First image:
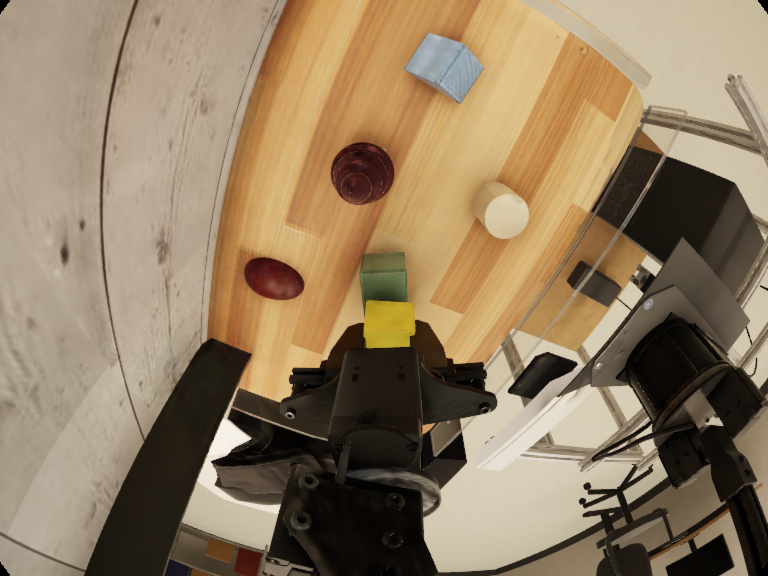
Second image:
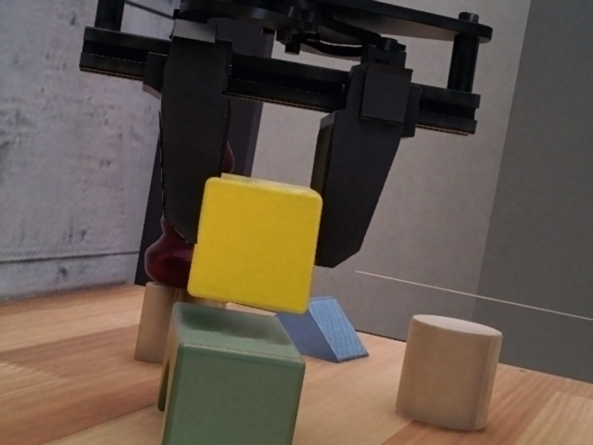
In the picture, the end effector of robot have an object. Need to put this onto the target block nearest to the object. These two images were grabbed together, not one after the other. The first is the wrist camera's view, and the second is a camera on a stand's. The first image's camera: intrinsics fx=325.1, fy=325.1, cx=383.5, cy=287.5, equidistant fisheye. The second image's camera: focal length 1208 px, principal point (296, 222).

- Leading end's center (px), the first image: (389, 319)
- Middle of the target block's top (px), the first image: (385, 312)
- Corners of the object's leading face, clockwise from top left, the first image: (366, 299), (414, 302), (409, 338), (365, 335)
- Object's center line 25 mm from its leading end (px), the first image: (388, 345)
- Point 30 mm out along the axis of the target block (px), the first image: (385, 341)
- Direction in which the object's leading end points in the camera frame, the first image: [0.02, -0.52, 0.85]
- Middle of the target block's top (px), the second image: (234, 327)
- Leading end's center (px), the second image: (248, 296)
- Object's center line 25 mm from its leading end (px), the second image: (264, 199)
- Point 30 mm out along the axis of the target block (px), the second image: (254, 210)
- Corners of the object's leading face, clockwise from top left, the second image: (195, 279), (305, 297), (306, 315), (185, 295)
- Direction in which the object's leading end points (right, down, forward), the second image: [-0.17, 0.98, 0.08]
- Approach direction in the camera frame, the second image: [-0.17, 0.98, 0.07]
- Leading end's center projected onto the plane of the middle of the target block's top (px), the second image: (242, 328)
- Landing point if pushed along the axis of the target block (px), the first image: (389, 312)
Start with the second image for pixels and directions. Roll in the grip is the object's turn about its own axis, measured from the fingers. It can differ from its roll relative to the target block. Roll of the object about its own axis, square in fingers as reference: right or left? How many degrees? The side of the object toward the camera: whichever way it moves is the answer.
Left, 7°
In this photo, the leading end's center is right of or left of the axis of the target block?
Right
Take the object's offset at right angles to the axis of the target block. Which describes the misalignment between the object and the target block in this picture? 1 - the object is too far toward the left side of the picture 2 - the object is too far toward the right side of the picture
2
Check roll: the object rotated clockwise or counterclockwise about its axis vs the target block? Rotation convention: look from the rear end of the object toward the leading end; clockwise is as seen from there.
Clockwise
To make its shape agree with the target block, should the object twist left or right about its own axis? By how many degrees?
Right, 7°
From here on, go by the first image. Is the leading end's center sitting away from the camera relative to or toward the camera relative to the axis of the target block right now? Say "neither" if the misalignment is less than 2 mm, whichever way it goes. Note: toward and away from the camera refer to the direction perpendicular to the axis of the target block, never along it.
neither
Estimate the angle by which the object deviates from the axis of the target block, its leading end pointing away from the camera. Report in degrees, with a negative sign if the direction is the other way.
-1
